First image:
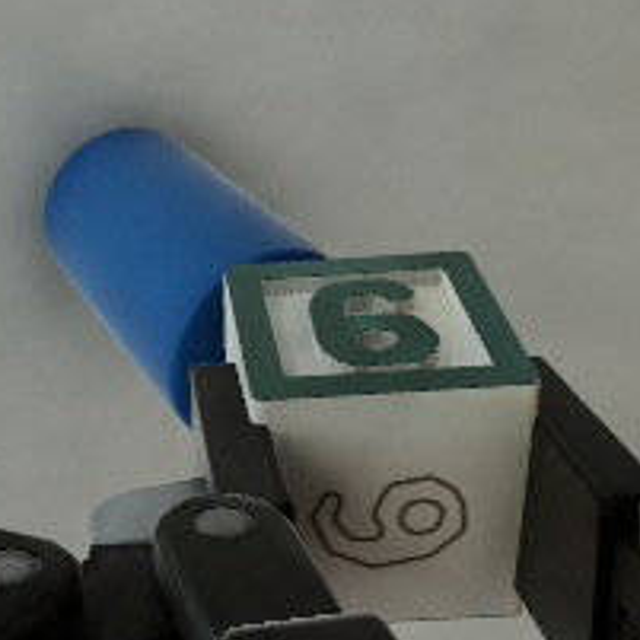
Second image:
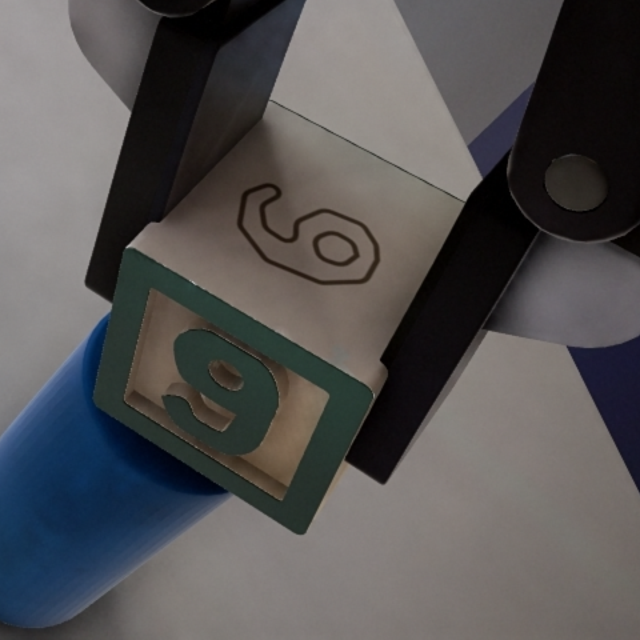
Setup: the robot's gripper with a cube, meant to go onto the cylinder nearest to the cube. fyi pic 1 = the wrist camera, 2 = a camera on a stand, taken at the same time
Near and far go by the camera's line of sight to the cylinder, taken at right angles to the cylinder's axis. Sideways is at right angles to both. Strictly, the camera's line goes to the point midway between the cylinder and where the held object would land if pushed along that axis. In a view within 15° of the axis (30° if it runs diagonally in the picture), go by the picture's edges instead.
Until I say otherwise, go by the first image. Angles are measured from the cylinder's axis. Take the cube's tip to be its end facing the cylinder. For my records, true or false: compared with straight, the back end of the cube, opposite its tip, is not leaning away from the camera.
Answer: True
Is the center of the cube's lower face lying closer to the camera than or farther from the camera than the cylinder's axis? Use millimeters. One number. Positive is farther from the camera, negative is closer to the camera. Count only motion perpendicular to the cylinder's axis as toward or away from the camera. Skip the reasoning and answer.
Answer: 2.7
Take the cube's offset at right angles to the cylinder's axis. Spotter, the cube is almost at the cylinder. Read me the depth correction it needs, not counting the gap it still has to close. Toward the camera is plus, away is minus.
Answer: +2.7 mm
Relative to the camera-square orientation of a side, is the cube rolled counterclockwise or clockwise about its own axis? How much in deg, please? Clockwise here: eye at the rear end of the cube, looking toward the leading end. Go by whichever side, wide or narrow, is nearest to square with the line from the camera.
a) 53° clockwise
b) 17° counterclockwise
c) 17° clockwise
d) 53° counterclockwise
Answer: c
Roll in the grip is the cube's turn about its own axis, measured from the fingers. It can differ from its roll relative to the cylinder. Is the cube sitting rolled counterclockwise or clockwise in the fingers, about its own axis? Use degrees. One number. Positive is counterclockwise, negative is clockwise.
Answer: 2
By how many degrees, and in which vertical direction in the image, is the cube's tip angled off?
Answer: 16° up
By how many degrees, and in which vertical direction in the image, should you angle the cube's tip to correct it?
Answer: 16° down
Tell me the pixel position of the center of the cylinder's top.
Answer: (274, 357)
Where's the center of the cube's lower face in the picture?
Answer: (342, 364)
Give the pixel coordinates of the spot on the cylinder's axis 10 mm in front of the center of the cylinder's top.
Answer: (309, 391)
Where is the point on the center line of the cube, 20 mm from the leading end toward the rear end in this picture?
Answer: (375, 457)
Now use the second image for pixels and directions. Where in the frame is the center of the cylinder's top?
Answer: (188, 387)
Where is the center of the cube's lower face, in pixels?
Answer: (255, 387)
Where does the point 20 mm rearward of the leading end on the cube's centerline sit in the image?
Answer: (292, 288)
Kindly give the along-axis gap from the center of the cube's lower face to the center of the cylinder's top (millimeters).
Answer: 7.5
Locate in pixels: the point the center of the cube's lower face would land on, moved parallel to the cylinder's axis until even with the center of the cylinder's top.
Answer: (227, 411)
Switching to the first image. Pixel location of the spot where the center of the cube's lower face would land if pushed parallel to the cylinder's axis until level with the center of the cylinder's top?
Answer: (315, 339)
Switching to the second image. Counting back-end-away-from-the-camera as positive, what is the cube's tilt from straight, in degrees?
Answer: -6 degrees
